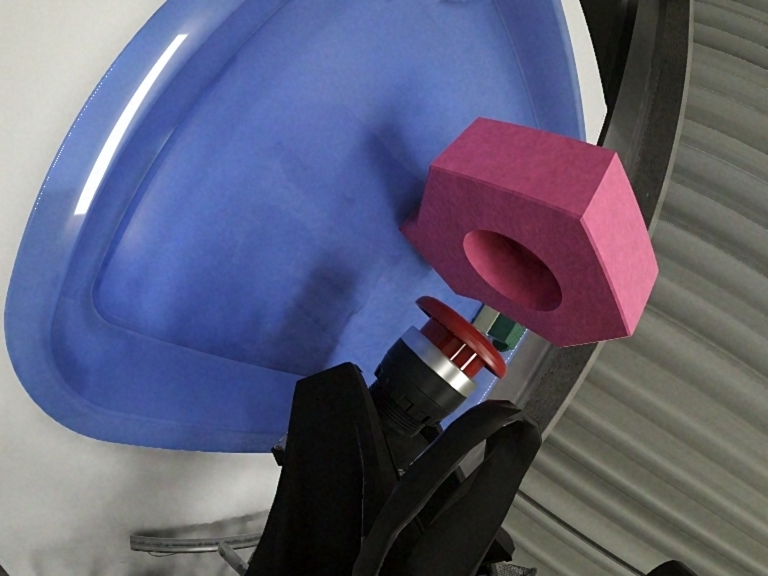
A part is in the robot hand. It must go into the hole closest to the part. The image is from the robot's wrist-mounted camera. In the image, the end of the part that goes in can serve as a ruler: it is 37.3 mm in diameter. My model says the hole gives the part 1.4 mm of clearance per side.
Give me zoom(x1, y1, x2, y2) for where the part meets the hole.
zoom(370, 160, 680, 470)
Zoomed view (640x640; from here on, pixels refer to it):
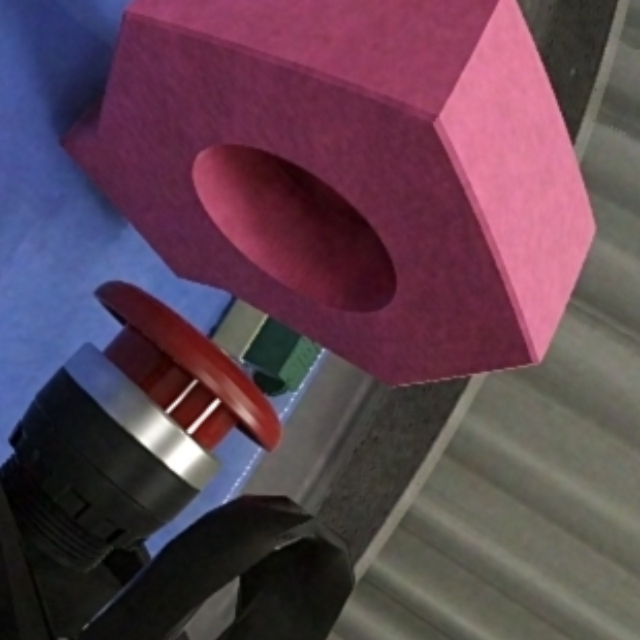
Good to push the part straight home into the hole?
No. Swing the part's tail end 4° to the right and 9° nearer to the camera, pivoting on its leading end. Then guide it straight in.
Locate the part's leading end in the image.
[208, 343]
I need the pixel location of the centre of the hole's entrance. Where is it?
[290, 234]
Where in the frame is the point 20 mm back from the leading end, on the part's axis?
[121, 440]
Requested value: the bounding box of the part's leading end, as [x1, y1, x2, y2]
[133, 275, 284, 410]
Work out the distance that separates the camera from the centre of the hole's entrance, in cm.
11.6 cm
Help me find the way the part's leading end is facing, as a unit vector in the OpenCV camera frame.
[0.67, -0.74, 0.02]
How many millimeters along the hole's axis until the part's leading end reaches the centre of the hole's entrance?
23 mm
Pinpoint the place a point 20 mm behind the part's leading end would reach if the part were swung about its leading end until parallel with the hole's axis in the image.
[127, 445]
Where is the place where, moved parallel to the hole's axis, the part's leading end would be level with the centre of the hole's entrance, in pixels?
[289, 233]
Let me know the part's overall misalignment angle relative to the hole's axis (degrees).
9
